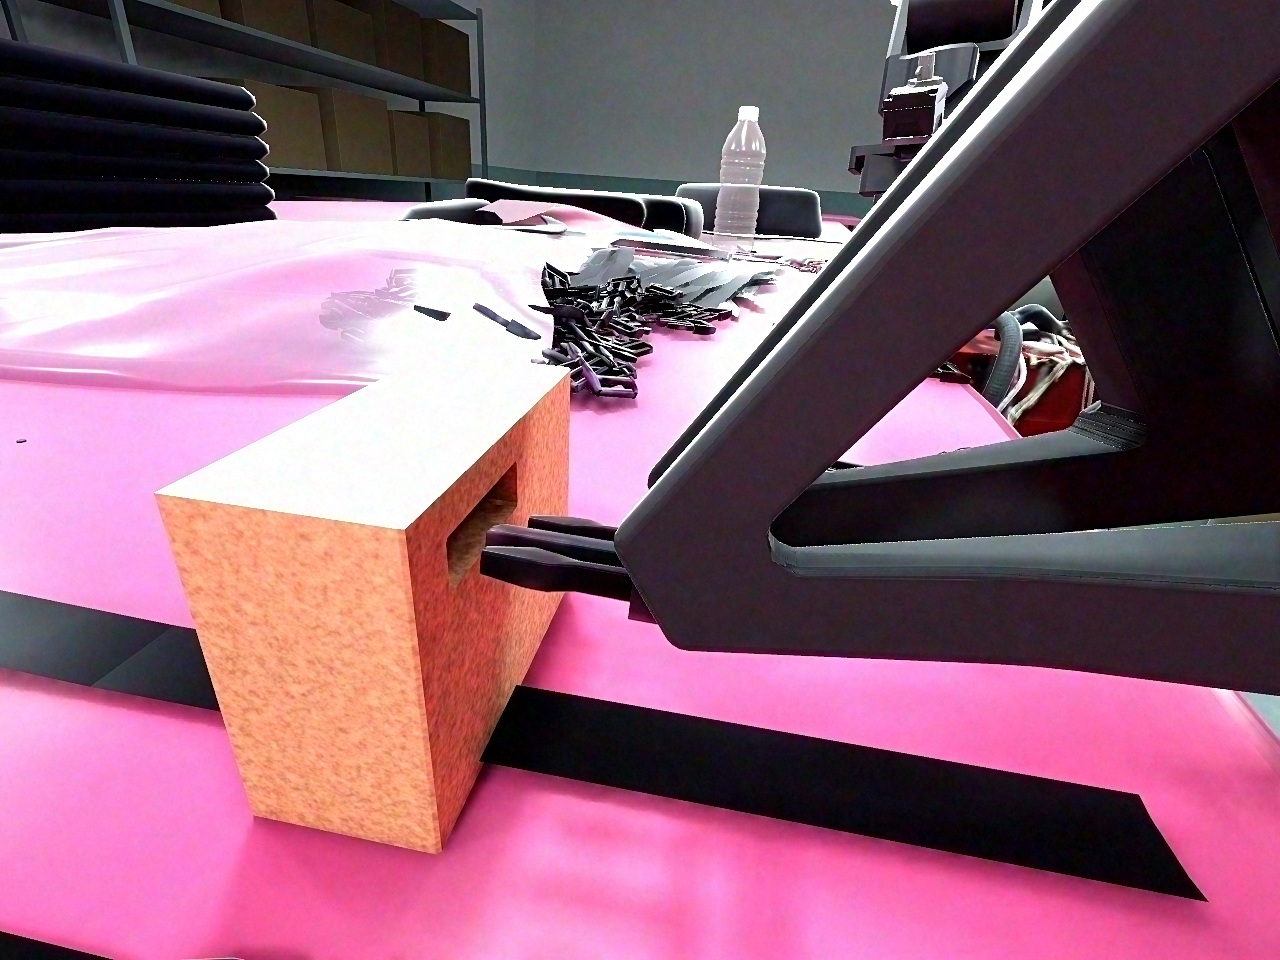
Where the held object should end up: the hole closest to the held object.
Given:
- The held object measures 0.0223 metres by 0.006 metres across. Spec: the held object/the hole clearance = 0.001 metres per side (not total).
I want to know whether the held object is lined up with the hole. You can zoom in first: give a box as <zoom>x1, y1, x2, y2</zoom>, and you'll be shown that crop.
<zoom>320, 310, 650, 640</zoom>
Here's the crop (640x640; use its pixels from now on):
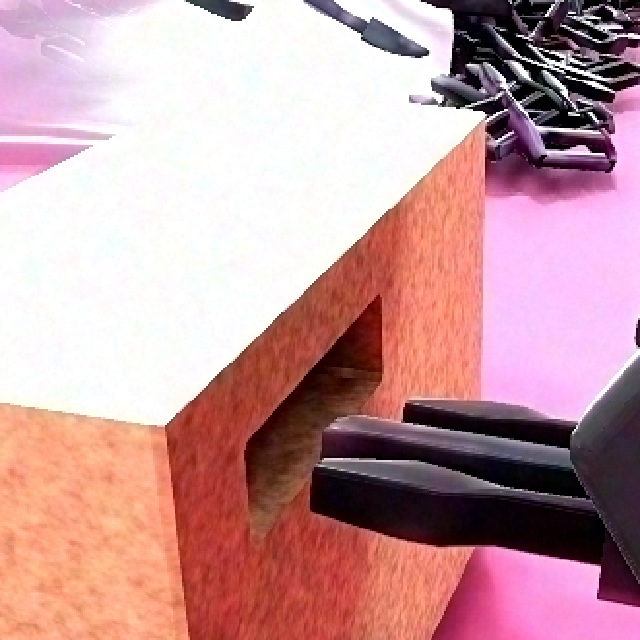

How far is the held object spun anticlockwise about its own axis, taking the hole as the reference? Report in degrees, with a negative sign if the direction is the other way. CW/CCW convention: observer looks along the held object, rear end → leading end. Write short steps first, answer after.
Across its leading end, its midline runs from (328, 466) to (331, 417)
Matched to the hole, that would run from (330, 464) to (329, 420)
So it's rolled about 15° clockwise
Final answer: -15

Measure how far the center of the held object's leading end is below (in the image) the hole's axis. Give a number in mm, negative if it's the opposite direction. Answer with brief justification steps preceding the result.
Leading end at (329, 442), hole at (323, 407)
Gap along the axis ≈ 2.9 mm
Pushed straight in, it lands at (287, 436)
Its miss has a component of 33.4 px toward the bottom of the picture
Scale that way ≈ 14.57 px/mm
Offset = 33.4 / 14.57 = 2.3 mm
Final answer: 2.3

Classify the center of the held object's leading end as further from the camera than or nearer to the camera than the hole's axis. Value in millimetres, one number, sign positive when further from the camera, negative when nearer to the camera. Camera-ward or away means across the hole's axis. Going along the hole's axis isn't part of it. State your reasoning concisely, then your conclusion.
Leading end at (329, 442), hole at (323, 407)
Gap along the axis ≈ 2.9 mm
Pushed straight in, it lands at (287, 436)
Its miss has a component of 30.5 px nearer to the camera
Scale that way ≈ 5.33 px/mm
Offset = 30.5 / 5.33 = 5.7 mm
Final answer: -5.7

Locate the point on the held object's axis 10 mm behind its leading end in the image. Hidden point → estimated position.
(475, 466)

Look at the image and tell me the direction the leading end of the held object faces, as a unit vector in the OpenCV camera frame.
[-0.98, -0.15, 0.12]

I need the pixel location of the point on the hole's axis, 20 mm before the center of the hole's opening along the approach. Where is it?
(598, 447)

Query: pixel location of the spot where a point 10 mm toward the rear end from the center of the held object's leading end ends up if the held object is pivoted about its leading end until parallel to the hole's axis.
(476, 463)
